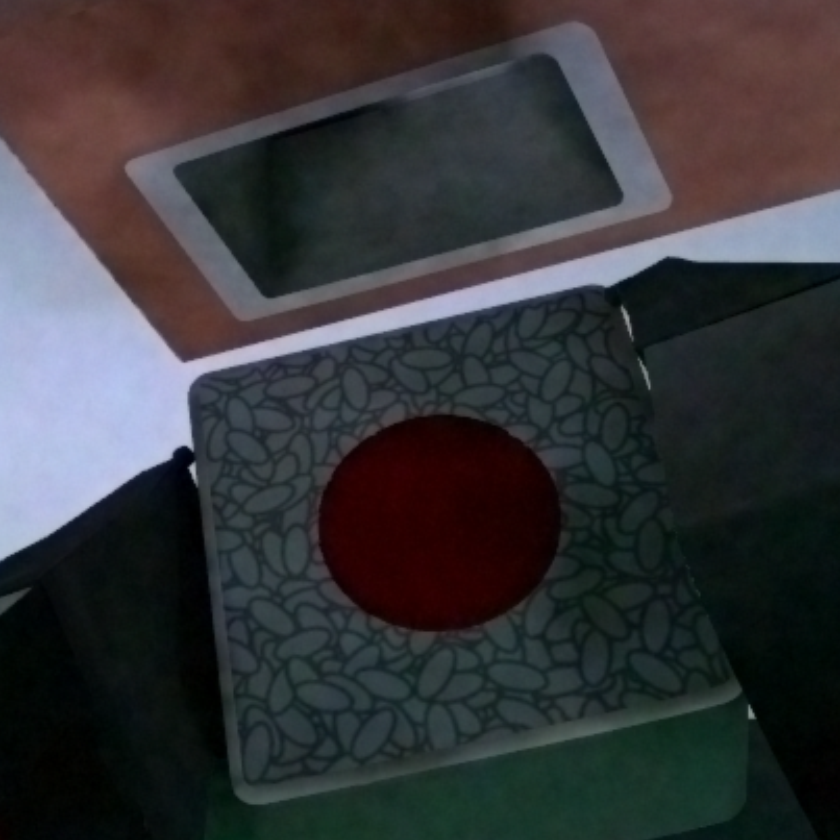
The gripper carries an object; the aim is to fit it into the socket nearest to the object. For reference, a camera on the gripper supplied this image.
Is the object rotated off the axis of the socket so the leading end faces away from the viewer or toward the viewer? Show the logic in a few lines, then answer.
If it were straight, the object would be seen about 54° from end-on
It's seen about 57° from end-on
Its back end leans 57 - 54 = 3° away from the viewer, so its leading end points toward the viewer
Answer: toward
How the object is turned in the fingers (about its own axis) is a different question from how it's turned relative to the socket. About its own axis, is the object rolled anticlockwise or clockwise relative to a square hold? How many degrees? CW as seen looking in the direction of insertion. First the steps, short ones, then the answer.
Across its leading end, its midline runs from (207, 434) to (615, 342)
Square in the fingers, that would run from (225, 462) to (604, 311)
So it's rolled about 16° clockwise
Answer: 16° clockwise
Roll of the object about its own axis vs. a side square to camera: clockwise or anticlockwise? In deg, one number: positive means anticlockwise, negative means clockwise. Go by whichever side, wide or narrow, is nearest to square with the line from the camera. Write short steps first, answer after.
Across its leading end, its midline runs from (207, 434) to (615, 342)
Square to the camera, that would run from (207, 436) to (615, 341)
So it's rolled about 1° clockwise
Answer: -1
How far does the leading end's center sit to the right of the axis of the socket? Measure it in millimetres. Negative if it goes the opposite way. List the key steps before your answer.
Leading end at (409, 389), socket at (397, 184)
Gap along the axis ≈ 24.1 mm
Pushed straight in, it lands at (398, 184)
Its miss has a component of 0.8 px to the right
Scale that way ≈ 10.41 px/mm
Offset = 0.8 / 10.41 = 0.1 mm
Answer: 0.1
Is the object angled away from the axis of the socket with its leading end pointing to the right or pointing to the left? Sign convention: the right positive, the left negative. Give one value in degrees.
-9
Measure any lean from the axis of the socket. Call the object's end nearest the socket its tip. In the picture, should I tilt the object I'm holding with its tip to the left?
No
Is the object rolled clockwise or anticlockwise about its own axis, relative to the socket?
clockwise
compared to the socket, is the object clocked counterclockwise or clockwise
clockwise
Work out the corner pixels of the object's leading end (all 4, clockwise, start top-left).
(183, 371), (609, 273), (620, 405), (229, 492)
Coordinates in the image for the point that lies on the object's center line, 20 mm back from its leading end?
(461, 596)
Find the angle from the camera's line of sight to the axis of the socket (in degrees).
48
